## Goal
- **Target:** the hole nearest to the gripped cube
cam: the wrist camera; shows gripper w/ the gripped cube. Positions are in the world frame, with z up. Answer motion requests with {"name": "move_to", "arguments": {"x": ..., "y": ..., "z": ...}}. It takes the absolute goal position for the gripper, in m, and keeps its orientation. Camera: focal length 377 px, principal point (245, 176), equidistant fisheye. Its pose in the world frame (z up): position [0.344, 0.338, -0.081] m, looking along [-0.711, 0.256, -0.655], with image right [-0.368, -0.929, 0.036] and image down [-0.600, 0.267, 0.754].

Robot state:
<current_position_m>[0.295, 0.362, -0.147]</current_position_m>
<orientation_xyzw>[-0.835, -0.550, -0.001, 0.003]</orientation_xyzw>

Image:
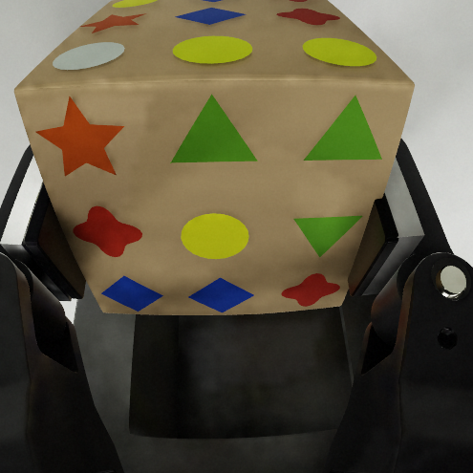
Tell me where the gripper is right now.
[0.295, 0.362, -0.147]
